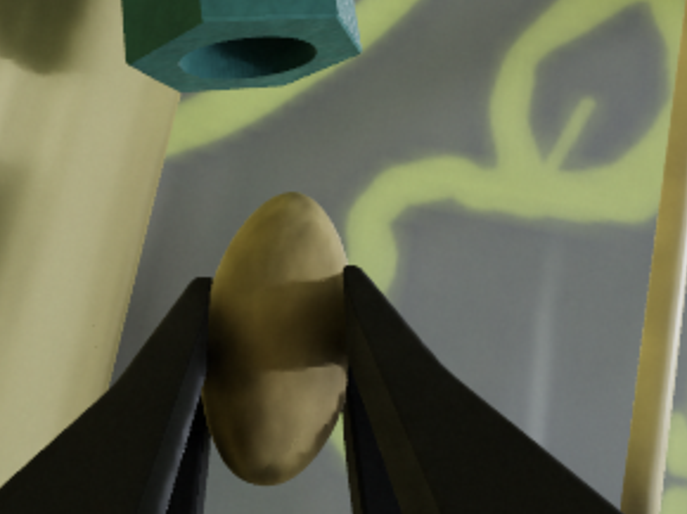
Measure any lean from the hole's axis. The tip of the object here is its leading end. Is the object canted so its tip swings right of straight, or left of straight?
Right
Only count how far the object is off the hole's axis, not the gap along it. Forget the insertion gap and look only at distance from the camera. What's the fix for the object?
Move it toward the camera.
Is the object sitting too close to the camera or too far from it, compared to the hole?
Too far
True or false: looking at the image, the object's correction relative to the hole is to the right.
False
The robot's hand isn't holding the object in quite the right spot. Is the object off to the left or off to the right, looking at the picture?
It's off to the right.
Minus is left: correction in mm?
-4.8 mm
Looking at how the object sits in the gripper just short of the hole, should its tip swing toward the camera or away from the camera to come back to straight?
Its tip should swing 13° toward the camera.
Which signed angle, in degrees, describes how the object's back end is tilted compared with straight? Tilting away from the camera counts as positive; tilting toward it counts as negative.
-13°
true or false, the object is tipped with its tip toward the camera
false
